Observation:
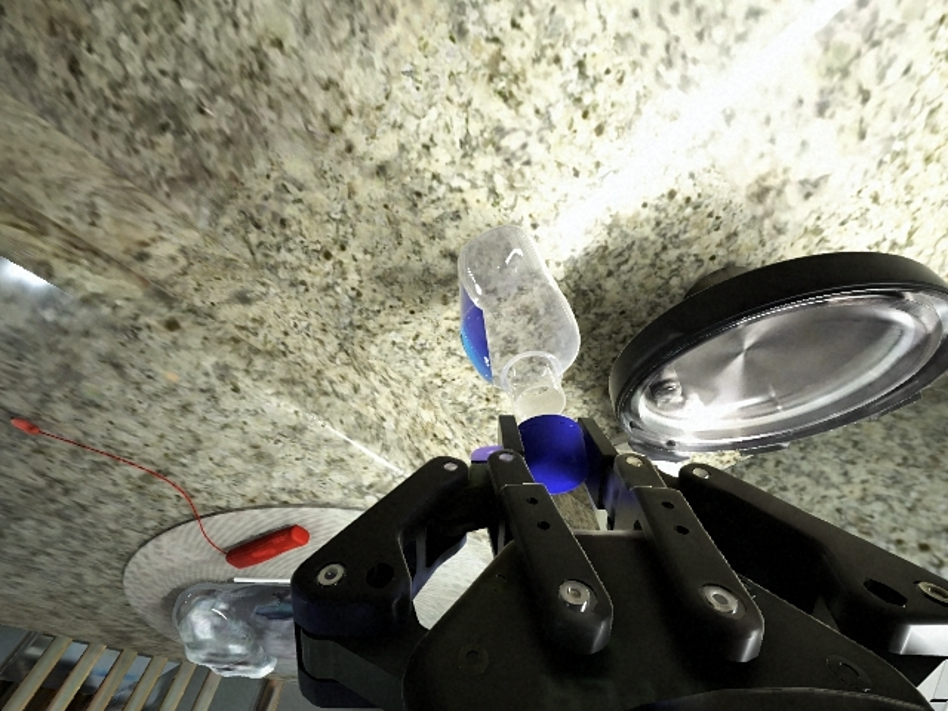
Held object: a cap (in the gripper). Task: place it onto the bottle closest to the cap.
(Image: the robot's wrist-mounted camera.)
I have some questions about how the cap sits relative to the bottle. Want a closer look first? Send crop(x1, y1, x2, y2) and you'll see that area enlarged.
crop(480, 380, 650, 550)
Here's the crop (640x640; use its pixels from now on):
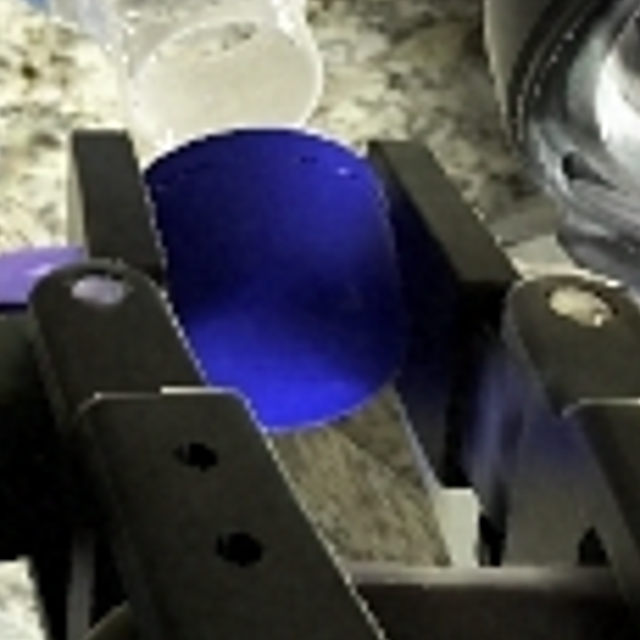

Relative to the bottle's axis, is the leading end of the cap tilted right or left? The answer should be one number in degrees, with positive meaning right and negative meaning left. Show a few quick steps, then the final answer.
Leading end at [250, 212]
10 mm back along its center line: [261, 287]
If it were straight, that would be at [269, 282]
The difference has a component of 9.1 px left
At about 9.26 px/mm, that's 9.1 / 9.26 = 1.0 mm
Its tail end leans asin(1.0 / 10) = 6° that way, so its leading end points right
=> 6

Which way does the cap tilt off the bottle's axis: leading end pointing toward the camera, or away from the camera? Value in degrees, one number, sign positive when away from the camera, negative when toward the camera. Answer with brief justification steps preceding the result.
Leading end at [250, 212]
10 mm back along its center line: [261, 287]
If it were straight, that would be at [269, 282]
The difference has a component of 3.8 px away from the camera
At about 5.99 px/mm, that's 3.8 / 5.99 = 0.6 mm
Its tail end leans asin(0.6 / 10) = 3° that way, so its leading end points toward the camera
=> -3

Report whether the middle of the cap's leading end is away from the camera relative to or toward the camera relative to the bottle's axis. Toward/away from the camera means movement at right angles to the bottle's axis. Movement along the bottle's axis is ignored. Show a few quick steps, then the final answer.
Leading end at [250, 212], bottle at [222, 90]
Gap along the axis ≈ 18.0 mm
Pushed straight on, it lands at [220, 103]
Its miss has a component of 12.0 px away from the camera
Scale that way ≈ 5.85 px/mm
Offset = 12.0 / 5.85 = 2.1 mm
=> away
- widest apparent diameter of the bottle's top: 204 px
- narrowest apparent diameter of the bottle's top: 147 px
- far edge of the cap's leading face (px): [272, 287]
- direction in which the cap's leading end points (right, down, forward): [0.03, -0.64, 0.76]
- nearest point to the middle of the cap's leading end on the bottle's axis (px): [253, 199]
